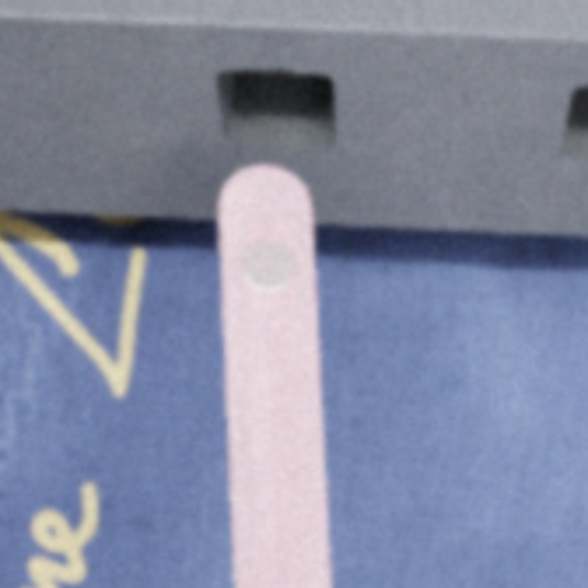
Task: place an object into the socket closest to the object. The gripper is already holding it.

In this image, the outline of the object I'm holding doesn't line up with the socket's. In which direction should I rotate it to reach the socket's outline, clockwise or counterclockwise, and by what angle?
Counterclockwise, 6°.
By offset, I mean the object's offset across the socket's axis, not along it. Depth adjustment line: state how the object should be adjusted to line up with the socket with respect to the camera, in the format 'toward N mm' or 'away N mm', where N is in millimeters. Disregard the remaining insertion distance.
away 8.4 mm
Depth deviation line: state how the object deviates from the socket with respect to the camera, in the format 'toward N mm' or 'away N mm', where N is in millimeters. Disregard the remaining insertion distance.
toward 8.4 mm
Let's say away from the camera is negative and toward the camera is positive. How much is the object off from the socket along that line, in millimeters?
+8.4 mm
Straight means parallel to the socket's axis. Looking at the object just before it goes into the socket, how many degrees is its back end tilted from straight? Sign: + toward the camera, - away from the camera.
-8°
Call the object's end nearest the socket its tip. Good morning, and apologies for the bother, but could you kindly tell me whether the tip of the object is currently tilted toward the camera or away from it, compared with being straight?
Toward
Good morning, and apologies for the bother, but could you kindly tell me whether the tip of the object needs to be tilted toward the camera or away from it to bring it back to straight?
Away
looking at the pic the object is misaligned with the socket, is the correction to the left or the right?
to the right
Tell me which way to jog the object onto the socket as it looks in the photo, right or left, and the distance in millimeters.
Right, 1.0 millimeters
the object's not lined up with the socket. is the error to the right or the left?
to the left
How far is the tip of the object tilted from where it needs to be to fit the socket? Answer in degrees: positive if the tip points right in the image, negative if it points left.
-7°
